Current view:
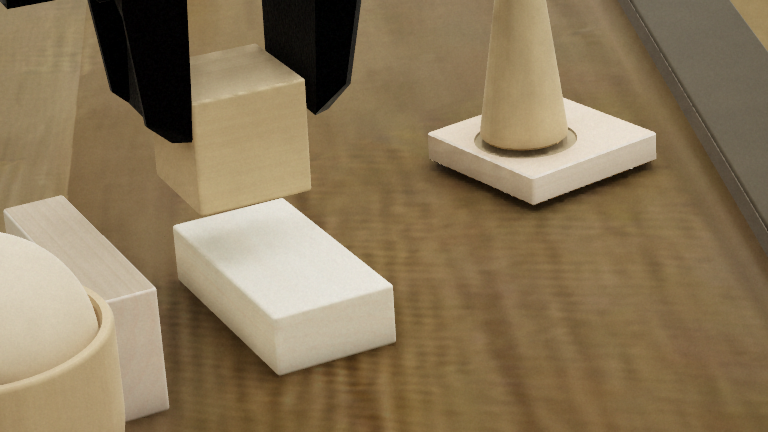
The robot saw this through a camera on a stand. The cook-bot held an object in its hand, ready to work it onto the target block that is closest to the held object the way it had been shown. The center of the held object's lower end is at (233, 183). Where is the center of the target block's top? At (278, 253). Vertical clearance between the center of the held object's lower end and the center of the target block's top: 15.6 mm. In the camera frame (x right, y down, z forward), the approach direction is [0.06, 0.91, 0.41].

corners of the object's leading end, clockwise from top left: (156, 175), (263, 150), (312, 190), (201, 217)
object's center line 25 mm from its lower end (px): (225, 83)
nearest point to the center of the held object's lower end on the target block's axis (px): (273, 192)
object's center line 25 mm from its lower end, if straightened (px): (224, 83)
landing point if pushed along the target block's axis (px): (238, 243)
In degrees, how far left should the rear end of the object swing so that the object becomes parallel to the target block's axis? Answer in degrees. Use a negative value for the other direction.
1
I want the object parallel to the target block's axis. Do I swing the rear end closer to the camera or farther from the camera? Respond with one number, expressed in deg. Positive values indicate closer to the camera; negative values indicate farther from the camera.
-1
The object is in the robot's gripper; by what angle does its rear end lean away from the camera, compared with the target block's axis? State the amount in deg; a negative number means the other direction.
-1
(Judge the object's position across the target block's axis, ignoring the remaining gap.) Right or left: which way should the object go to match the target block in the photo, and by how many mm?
Right, 9.1 mm
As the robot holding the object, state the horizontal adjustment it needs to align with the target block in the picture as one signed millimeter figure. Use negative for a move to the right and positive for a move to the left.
-9.1 mm
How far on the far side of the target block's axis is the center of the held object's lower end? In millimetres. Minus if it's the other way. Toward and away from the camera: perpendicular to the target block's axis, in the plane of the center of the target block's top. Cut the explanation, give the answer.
7.7
